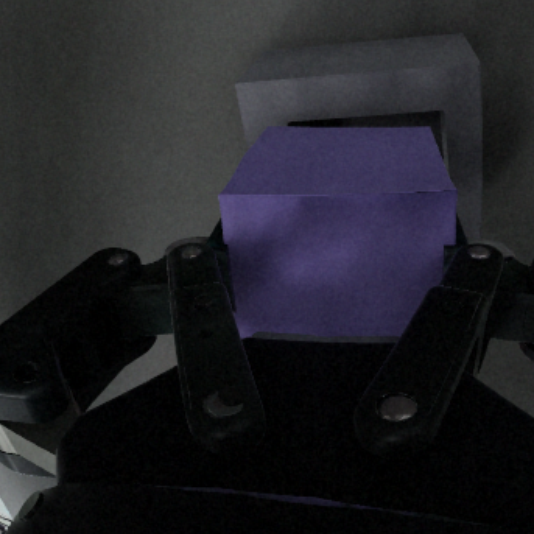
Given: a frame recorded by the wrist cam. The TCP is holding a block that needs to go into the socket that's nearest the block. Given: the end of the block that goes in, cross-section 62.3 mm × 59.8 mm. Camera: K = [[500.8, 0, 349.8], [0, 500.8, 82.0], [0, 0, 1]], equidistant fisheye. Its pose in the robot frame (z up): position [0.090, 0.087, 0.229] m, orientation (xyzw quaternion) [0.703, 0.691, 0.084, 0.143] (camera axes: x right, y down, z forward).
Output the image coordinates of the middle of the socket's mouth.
(372, 183)
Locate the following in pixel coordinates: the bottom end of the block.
(350, 200)
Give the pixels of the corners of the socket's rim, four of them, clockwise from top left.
(286, 122), (448, 109), (452, 238), (309, 246)
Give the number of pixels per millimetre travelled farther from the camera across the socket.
2.1
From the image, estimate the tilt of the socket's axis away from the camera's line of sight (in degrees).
30
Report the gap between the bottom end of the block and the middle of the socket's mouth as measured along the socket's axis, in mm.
18.0
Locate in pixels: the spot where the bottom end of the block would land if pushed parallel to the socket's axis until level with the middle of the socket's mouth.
(353, 177)
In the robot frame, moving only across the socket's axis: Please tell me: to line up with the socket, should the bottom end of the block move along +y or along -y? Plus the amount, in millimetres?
7.7 mm +y
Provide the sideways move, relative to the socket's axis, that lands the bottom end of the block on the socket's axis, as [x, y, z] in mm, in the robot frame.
[2.7, 7.7, 0.0]
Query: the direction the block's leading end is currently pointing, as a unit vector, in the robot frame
[0.15, -0.03, -0.99]
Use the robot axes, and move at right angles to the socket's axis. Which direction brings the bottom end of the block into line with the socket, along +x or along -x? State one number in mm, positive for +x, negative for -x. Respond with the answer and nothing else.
2.7
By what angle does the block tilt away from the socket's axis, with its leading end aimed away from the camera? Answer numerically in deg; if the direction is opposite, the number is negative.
9
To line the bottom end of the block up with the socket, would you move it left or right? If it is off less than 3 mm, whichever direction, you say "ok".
right
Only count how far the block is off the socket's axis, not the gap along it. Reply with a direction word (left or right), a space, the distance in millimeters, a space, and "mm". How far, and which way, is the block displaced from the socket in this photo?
left 8.0 mm
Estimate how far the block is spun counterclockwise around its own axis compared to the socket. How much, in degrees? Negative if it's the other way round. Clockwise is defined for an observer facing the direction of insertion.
-5
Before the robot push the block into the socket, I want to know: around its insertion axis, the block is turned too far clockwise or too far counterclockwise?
Too far clockwise
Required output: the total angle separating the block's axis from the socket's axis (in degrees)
9
